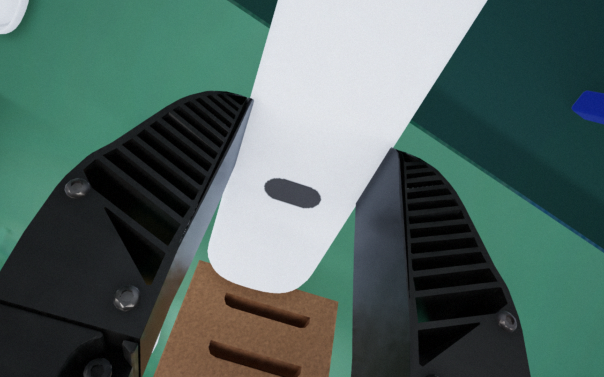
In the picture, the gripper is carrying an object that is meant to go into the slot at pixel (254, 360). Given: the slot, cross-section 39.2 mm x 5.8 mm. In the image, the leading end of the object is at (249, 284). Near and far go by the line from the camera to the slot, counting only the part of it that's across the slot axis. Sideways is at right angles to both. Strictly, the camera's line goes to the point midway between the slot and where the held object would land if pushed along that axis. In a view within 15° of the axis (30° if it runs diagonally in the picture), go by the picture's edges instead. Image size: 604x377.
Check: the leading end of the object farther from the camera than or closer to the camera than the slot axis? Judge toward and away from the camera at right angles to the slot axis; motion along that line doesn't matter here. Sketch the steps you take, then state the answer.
Leading end at (249, 284), slot at (254, 360)
Gap along the axis ≈ 27.5 mm
Pushed straight in, it lands at (239, 310)
Its miss has a component of 38.3 px farther from the camera
Scale that way ≈ 2.42 px/mm
Offset = 38.3 / 2.42 = 15.8 mm
Answer: farther
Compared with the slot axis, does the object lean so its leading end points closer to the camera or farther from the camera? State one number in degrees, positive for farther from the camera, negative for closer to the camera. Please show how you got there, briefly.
If it were straight, the object would be seen about 25° from end-on
It's seen about 31° from end-on
Its back end leans 31 - 25 = 6° farther from the camera, so its leading end points closer to the camera
Answer: -6
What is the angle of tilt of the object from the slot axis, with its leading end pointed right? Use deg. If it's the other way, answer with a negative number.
-2
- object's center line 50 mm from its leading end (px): (285, 205)
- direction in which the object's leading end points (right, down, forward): [-0.29, 0.68, 0.67]
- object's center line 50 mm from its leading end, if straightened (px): (274, 214)
